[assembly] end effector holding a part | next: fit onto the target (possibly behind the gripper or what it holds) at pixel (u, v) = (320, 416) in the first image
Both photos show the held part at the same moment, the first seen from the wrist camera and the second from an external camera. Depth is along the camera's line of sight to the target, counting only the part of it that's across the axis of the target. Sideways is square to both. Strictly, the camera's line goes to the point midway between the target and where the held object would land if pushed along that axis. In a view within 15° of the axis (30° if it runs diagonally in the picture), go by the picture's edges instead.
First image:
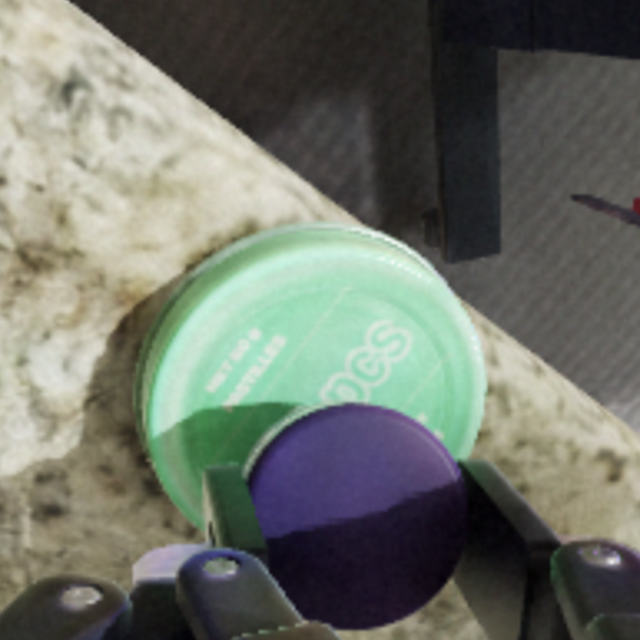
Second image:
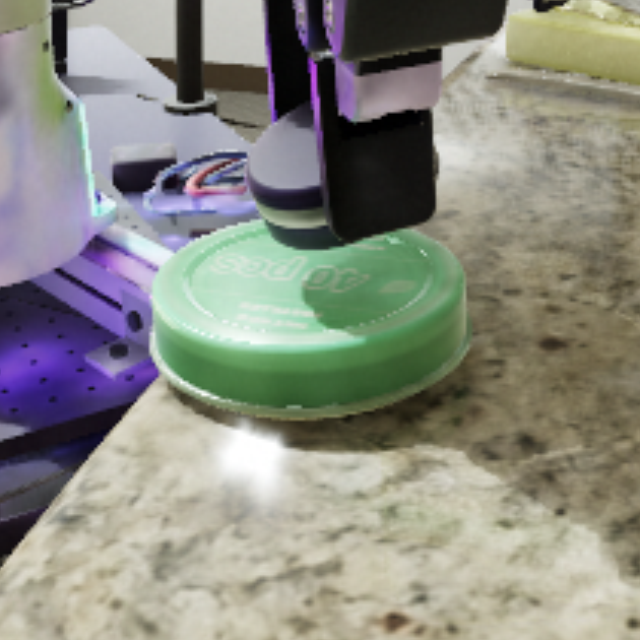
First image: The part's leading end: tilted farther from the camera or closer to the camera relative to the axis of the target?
farther
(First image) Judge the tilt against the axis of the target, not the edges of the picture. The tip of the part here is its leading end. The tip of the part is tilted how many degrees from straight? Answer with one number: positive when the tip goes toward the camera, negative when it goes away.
-21.6°
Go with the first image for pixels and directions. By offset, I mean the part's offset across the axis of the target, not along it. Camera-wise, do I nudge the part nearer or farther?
nearer
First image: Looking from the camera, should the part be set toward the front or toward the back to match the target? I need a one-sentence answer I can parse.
It should be set toward the front.
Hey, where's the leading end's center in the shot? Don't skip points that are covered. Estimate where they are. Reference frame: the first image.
(341,506)
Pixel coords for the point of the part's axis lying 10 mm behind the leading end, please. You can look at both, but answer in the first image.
(352,515)
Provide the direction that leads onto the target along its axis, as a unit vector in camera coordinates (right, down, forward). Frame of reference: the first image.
[-0.14, -0.42, 0.90]
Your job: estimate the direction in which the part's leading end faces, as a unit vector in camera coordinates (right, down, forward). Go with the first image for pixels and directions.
[-0.05, -0.06, 1.00]
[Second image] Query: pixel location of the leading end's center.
(352,190)
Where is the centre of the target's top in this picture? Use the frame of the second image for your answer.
(307,275)
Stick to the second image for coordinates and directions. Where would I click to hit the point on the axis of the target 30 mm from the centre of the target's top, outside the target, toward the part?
(304,140)
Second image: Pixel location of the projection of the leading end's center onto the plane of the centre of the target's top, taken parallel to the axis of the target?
(353,269)
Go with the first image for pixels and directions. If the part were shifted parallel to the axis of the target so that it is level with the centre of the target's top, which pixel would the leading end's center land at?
(316,462)
